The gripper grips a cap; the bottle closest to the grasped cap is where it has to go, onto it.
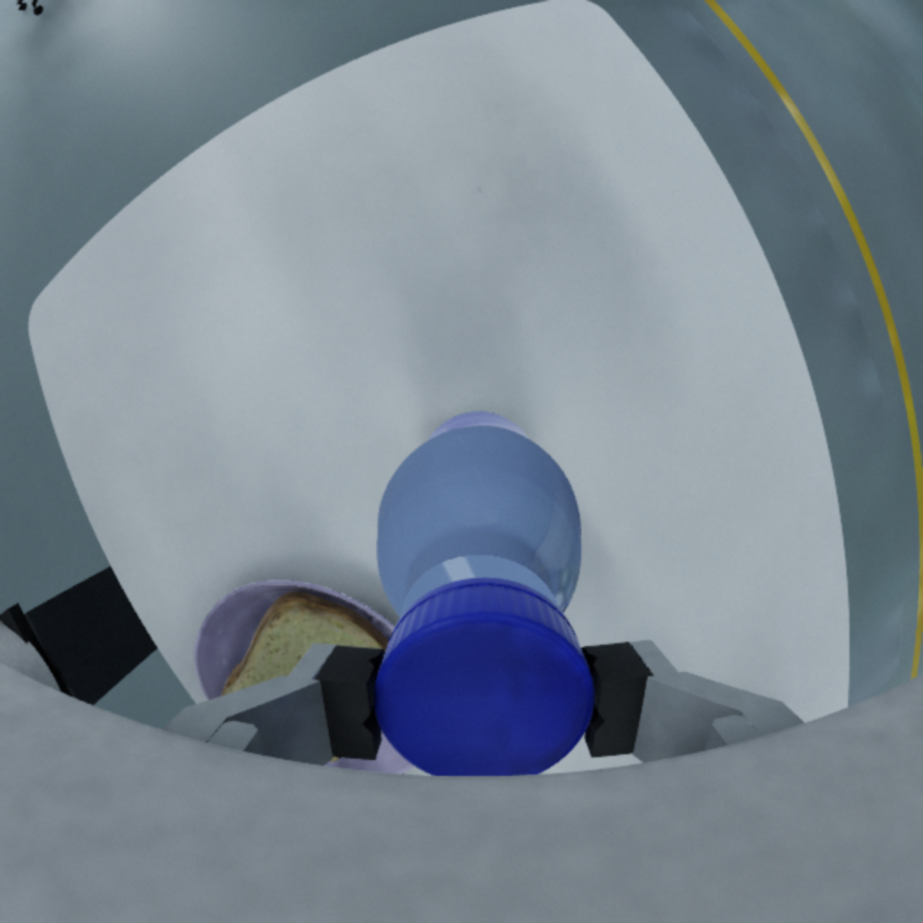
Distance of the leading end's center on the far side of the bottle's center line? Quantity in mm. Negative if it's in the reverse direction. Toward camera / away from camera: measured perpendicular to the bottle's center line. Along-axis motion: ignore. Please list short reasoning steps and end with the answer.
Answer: Leading end at (483, 665), bottle at (481, 628)
Gap along the axis ≈ 4.5 mm
Pushed straight on, it lands at (482, 654)
Its miss has a component of 25.7 px further from the camera
Scale that way ≈ 3.85 px/mm
Offset = 25.7 / 3.85 = 6.7 mm
Answer: 6.7
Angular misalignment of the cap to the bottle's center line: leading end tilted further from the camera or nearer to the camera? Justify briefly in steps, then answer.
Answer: If it were straight, the cap would be seen about 35° from end-on
It's seen about 29° from end-on
Its back end leans 35 - 29 = 6° nearer to the camera, so its leading end points further from the camera
Answer: Further
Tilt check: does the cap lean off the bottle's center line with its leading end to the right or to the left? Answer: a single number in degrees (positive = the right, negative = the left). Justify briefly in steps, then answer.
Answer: Leading end at (483, 665)
10 mm back along its center line: (483, 690)
If it were straight, that would be at (484, 693)
The difference has a component of 0.5 px to the left
At about 5.25 px/mm, that's 0.5 / 5.25 = 0.1 mm
Its back end leans asin(0.1 / 10) = 1° that way, so its leading end points to the right
Answer: 1
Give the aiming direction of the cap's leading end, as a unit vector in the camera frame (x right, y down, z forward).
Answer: [0.04, -0.06, 1.00]
